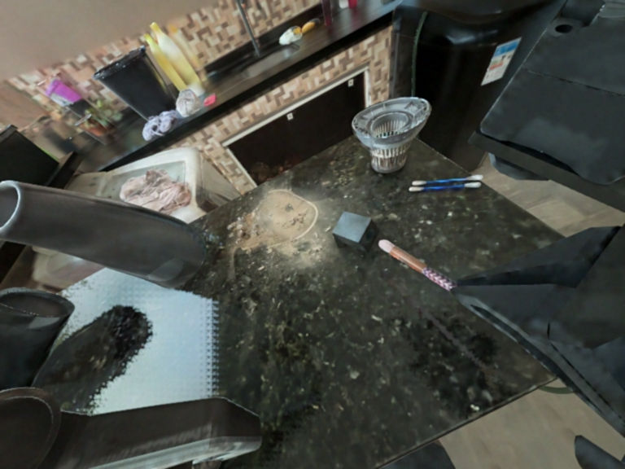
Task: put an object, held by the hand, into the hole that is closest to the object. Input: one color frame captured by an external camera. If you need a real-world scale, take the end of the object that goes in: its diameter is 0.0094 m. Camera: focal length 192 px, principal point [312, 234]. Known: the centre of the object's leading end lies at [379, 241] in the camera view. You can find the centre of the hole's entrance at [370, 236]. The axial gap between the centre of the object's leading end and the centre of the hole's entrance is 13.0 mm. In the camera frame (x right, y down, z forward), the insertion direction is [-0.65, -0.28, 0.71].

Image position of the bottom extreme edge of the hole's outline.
[367, 242]
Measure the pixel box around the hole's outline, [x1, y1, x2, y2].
[365, 229, 374, 242]
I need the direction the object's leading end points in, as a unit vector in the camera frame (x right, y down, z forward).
[-0.55, -0.46, 0.70]
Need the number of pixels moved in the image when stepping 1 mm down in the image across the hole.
1.0
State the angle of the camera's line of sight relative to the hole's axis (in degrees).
60.6 deg
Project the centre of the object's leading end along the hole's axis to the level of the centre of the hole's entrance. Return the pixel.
[368, 238]
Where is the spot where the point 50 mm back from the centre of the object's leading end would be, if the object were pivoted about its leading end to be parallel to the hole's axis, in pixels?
[435, 261]
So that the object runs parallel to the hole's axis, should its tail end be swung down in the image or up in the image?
Up
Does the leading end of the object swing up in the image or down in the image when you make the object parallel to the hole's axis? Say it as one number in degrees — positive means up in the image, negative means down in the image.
-11.7
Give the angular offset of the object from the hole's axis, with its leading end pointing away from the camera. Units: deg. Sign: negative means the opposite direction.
1.5
